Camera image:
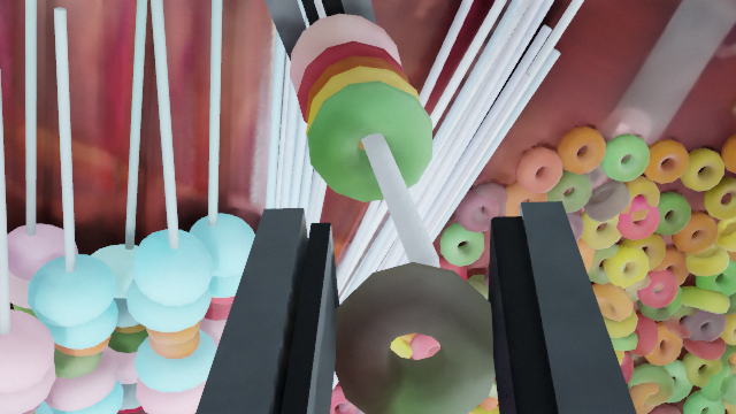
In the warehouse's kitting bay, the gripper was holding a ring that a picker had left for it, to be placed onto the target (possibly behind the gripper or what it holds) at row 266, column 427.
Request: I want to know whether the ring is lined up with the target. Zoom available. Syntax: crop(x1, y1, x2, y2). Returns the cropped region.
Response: crop(300, 190, 520, 410)
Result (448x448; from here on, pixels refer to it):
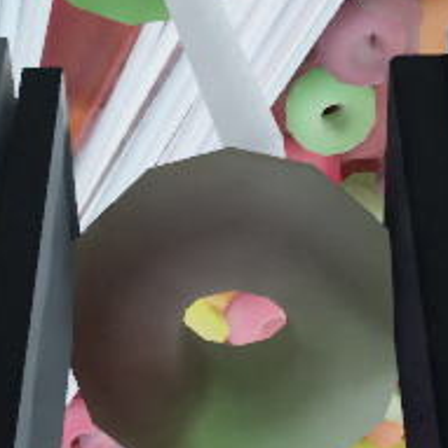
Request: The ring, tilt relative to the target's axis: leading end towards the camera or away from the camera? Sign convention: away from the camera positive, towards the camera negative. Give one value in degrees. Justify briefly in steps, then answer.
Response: Leading end at [234, 281]
10 mm back along its center line: [235, 386]
If it were straight, that would be at [283, 406]
The difference has a component of 31.4 px towards the camera
At about 15.34 px/mm, that's 31.4 / 15.34 = 2.0 mm
Its rear end leans asin(2.0 / 10) = 12° that way, so its leading end points away from the camera
So: +12
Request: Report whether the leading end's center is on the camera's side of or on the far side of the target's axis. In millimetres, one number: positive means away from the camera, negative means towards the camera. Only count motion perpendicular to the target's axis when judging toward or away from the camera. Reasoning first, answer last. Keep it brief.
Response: Leading end at [234, 281], target at [259, 156]
Gap along the axis ≈ 4.6 mm
Pushed straight on, it lands at [215, 231]
Its miss has a component of 52.3 px away from the camera
Scale that way ≈ 14.49 px/mm
Offset = 52.3 / 14.49 = 3.6 mm
So: +3.6
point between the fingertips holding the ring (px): [230, 147]
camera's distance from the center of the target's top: 9.4 cm
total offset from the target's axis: 5.3 mm
